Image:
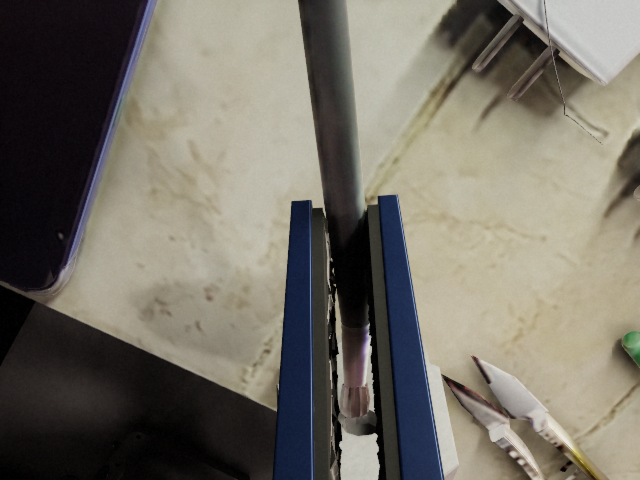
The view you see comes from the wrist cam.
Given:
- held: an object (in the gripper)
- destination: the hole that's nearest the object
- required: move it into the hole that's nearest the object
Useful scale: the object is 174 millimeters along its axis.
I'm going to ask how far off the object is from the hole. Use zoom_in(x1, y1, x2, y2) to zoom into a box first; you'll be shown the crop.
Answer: zoom_in(300, 340, 420, 460)
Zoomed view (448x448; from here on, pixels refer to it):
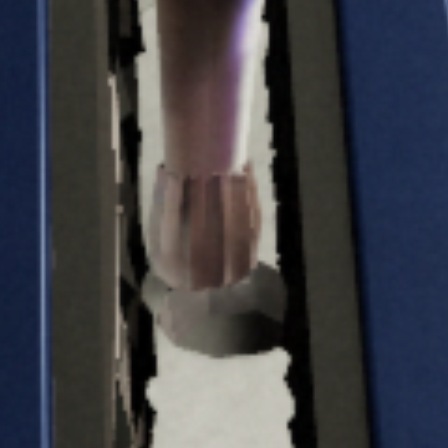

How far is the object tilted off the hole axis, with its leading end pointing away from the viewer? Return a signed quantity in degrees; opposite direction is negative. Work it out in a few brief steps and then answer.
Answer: Leading end at [206, 281]
20 mm back along its center line: [196, 136]
If it were straight, that would be at [195, 186]
The difference has a component of 51.9 px away from the viewer
At about 14.29 px/mm, that's 51.9 / 14.29 = 3.6 mm
Its back end leans asin(3.6 / 20) = 10° that way, so its leading end points toward the viewer
Answer: -10

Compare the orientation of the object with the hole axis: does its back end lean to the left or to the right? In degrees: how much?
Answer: right, 1 deg

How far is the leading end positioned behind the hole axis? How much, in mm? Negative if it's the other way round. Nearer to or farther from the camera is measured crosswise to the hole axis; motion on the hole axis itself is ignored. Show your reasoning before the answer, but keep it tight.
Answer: Leading end at [206, 281], hole at [235, 307]
Gap along the axis ≈ 0.4 mm
Pushed straight in, it lands at [206, 283]
Its miss has a component of 26.5 px away from the viewer
Scale that way ≈ 13.45 px/mm
Offset = 26.5 / 13.45 = 2.0 mm
Answer: 2.0
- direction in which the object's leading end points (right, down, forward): [0.07, 0.70, 0.71]
